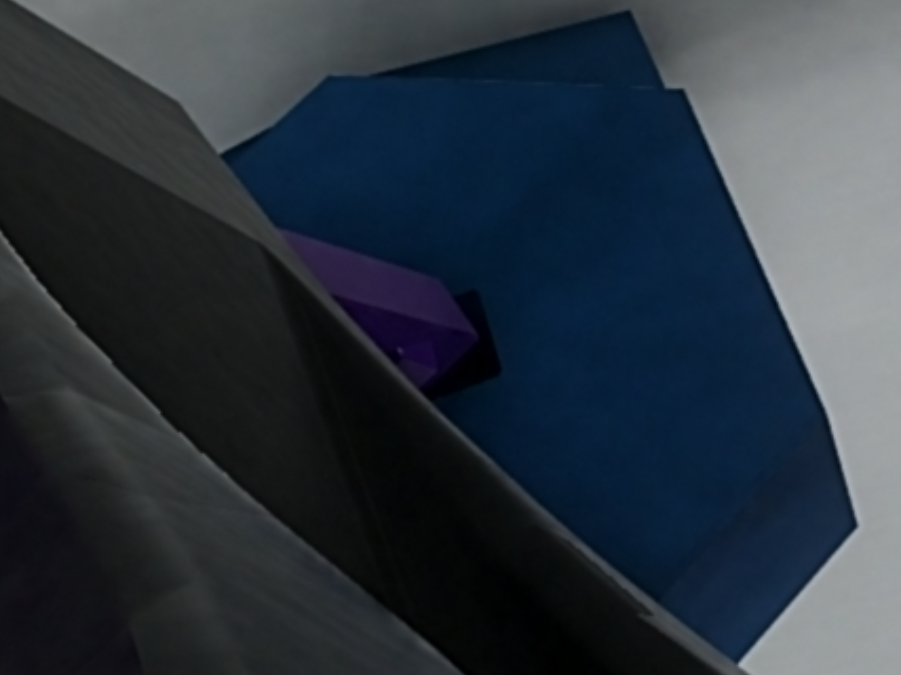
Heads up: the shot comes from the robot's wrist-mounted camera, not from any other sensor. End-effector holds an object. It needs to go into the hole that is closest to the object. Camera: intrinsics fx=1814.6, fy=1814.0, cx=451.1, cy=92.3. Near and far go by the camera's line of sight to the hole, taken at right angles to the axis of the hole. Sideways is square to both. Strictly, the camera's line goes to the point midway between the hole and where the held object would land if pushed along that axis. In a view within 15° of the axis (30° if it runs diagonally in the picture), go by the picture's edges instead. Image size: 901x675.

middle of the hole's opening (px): x=401, y=363
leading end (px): x=402, y=362
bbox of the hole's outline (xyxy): [303, 287, 503, 441]
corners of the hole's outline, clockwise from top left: x=303, y=352, x=477, y=287, x=503, y=374, x=322, y=441
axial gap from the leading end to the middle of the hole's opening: 4 mm
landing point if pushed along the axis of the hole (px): x=417, y=388

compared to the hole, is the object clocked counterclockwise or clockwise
counterclockwise

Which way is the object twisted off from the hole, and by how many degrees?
Counterclockwise, 14°

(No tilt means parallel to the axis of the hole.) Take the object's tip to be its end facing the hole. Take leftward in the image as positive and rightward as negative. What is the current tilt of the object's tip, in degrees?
-23°

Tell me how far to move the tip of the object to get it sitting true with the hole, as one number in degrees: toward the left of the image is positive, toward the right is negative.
23°

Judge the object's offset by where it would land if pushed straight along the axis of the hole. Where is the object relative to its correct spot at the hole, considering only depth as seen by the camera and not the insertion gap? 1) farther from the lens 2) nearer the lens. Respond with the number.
2

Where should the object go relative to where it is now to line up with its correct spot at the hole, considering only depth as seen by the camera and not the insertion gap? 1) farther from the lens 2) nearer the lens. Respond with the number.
1

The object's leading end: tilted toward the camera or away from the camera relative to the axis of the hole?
away
